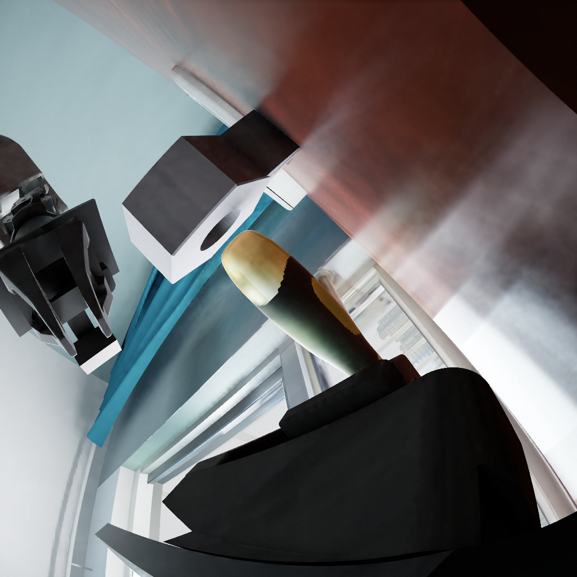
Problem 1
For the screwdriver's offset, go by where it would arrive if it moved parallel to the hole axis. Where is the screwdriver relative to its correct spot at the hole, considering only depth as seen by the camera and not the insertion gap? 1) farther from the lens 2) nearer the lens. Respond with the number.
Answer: 2

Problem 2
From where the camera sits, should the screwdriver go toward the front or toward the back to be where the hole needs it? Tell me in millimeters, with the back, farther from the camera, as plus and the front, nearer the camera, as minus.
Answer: +3.7 mm
